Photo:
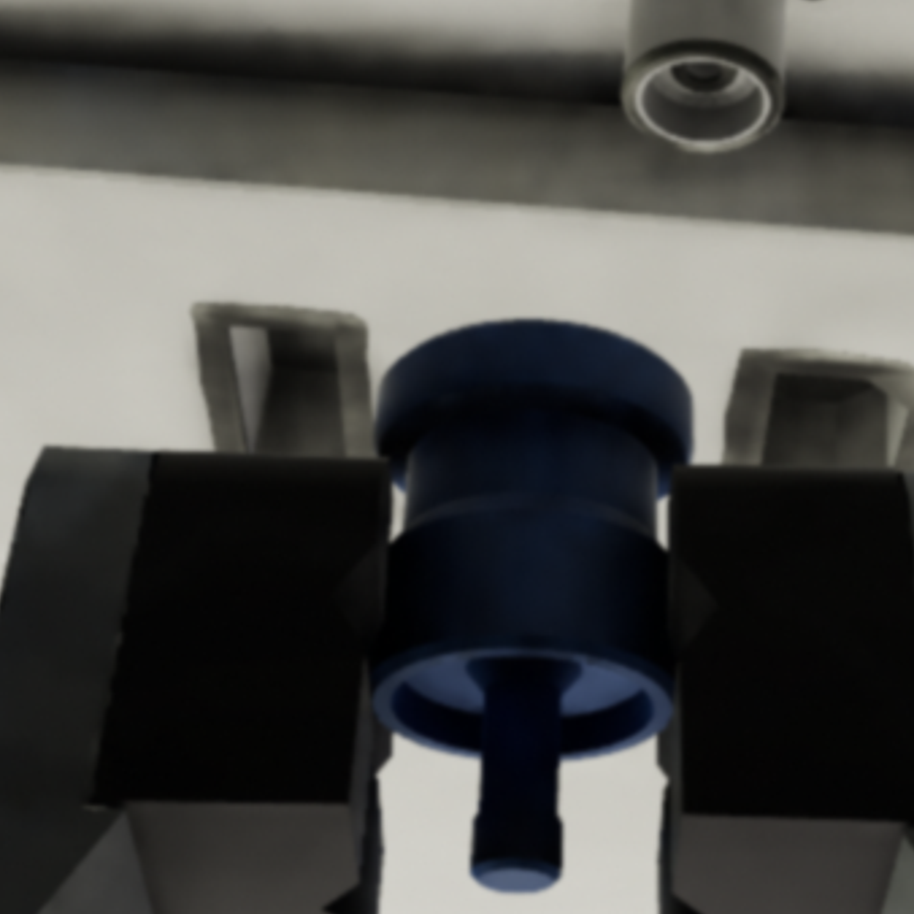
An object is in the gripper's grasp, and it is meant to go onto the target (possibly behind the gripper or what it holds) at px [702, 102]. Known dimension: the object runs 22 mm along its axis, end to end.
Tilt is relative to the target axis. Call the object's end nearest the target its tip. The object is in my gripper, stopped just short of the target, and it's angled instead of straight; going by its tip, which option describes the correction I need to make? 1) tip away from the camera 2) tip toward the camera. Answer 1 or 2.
1
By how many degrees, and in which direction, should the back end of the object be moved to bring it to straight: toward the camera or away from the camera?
4°, toward the camera
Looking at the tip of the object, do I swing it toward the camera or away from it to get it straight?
Away
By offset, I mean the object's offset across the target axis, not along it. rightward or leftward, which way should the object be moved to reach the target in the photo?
rightward
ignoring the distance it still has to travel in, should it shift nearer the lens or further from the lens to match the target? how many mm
nearer the lens, 1.9 mm
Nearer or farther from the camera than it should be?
farther
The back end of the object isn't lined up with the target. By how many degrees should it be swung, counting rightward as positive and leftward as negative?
-3°
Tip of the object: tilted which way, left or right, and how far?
3° to the left
